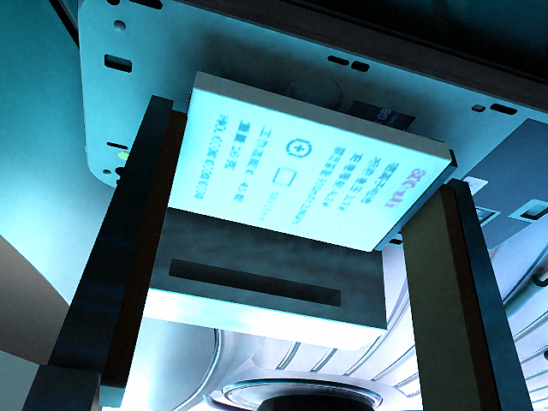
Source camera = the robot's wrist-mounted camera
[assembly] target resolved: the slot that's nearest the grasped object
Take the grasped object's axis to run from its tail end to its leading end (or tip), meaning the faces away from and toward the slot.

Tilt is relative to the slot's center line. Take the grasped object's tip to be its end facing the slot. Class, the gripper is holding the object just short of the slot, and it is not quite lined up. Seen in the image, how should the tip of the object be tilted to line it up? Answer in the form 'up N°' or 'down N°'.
up 5.8°

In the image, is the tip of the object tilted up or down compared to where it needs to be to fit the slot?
down

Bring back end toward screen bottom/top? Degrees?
Toward screen bottom, 5.8°

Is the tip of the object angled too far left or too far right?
Too far left

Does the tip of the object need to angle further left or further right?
Further right

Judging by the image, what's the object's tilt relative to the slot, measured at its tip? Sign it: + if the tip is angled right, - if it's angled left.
-1.8°

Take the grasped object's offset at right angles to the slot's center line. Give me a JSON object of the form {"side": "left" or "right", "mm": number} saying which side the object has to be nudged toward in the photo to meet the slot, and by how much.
{"side": "right", "mm": 4.6}

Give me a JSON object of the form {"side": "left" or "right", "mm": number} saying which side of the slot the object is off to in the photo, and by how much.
{"side": "left", "mm": 4.6}

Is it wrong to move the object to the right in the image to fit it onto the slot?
No
